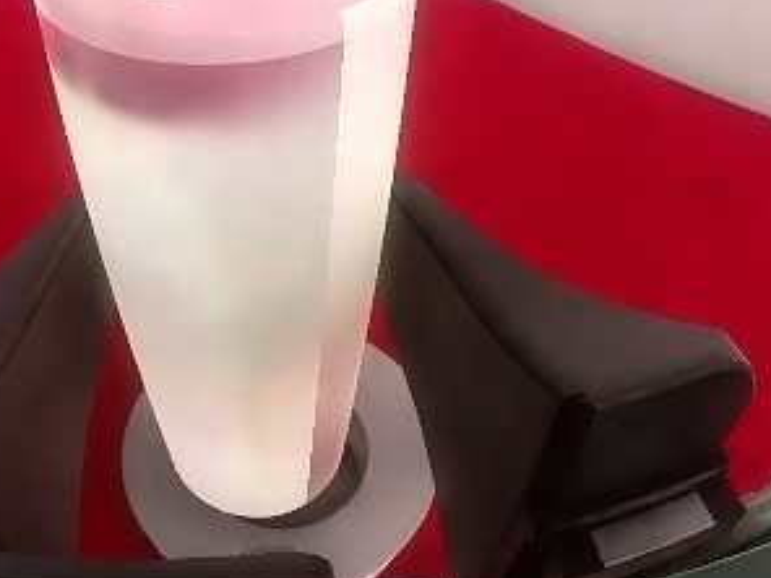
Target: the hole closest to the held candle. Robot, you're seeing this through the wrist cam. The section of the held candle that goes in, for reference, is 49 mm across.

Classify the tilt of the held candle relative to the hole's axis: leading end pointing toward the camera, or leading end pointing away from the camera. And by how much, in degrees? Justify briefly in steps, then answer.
If it were straight, the held candle would be seen about 20° from end-on
It's seen about 22° from end-on
Its tail end leans 22 - 20 = 2° away from the camera, so its leading end points toward the camera
Answer: 2° toward
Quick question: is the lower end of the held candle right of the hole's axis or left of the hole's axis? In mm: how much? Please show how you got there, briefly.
Leading end at (256, 441), hole at (281, 449)
Gap along the axis ≈ 0.8 mm
Pushed straight in, it lands at (256, 442)
Its miss has a component of 24.5 px left
Scale that way ≈ 3.55 px/mm
Offset = 24.5 / 3.55 = 6.9 mm
Answer: 6.9 mm left
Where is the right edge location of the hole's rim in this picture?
(369, 444)
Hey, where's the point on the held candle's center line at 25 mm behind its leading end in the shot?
(254, 407)
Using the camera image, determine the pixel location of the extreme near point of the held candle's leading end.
(257, 518)
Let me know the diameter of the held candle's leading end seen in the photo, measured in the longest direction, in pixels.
170
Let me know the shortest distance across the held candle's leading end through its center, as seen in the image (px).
147
